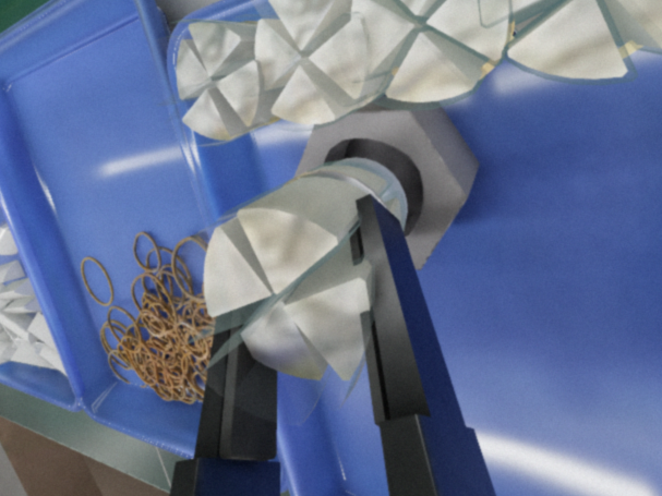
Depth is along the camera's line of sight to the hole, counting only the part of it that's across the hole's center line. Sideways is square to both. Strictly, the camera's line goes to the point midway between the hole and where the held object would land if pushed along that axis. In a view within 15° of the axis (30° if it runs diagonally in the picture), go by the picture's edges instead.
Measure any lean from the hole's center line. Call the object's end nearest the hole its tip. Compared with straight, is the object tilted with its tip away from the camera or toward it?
It's tilted with its tip away from the camera.
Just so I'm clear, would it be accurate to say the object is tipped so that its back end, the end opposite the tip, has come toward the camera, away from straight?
Yes
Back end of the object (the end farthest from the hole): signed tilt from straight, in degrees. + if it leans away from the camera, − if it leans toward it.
-10°
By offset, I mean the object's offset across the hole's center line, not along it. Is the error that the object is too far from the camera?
Yes
